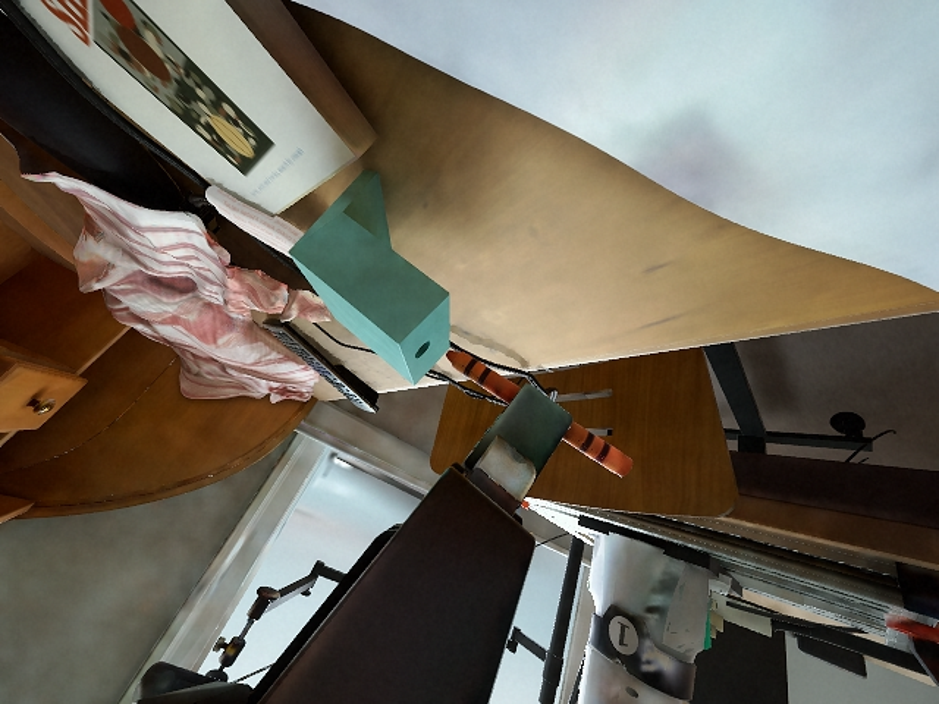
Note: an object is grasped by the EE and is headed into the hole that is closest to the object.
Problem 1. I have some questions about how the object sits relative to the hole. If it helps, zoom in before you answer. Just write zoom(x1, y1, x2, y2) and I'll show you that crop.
zoom(390, 310, 540, 460)
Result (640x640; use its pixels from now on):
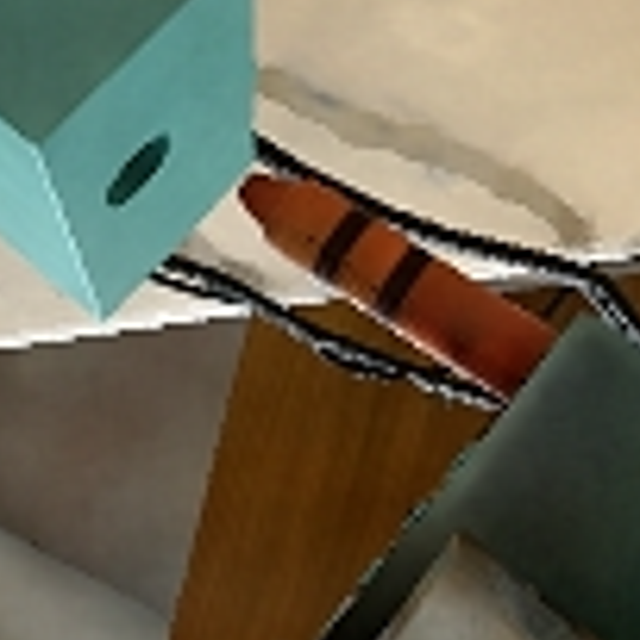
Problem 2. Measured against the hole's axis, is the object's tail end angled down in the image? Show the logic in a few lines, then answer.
Leading end at [243, 183]
20 mm back along its center line: [421, 296]
If it were straight, that would be at [407, 314]
The difference has a component of 22.2 px up in the image
At about 10.76 px/mm, that's 22.2 / 10.76 = 2.1 mm
Its tail end leans asin(2.1 / 20) = 6° that way, so its leading end points down in the image
=> No
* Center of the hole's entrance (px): [139, 170]
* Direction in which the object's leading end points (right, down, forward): [-0.83, -0.53, 0.16]
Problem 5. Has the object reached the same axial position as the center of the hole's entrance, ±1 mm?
No
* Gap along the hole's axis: 8.9 mm
